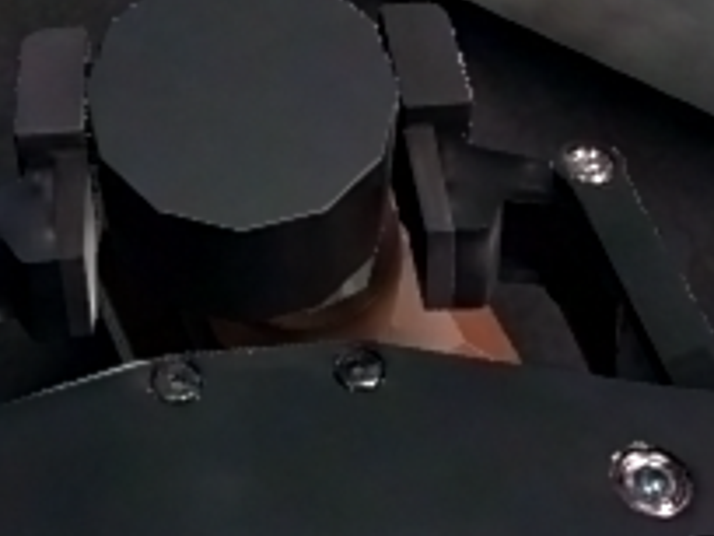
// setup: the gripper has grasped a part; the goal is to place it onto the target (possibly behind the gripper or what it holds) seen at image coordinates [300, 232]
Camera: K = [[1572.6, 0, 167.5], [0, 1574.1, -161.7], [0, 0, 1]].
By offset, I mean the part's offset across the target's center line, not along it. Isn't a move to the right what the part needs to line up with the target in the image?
Yes
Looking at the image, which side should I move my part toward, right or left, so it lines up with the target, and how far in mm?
Right, 6.9 mm
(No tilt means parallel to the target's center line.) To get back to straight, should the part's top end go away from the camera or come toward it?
Toward
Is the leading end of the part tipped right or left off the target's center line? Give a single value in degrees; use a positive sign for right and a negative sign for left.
0
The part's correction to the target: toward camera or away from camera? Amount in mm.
Toward camera, 2.7 mm.
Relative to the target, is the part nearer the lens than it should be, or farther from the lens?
Farther
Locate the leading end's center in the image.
(244, 188)
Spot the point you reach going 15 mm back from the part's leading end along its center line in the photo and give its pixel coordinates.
(241, 121)
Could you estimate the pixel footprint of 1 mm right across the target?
8.1
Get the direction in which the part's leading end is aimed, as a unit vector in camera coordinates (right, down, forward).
[0.05, 0.67, 0.74]
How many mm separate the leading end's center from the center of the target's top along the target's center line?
7.1 mm
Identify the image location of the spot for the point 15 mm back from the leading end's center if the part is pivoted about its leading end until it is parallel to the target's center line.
(242, 134)
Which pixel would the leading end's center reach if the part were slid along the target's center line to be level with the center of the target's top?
(245, 211)
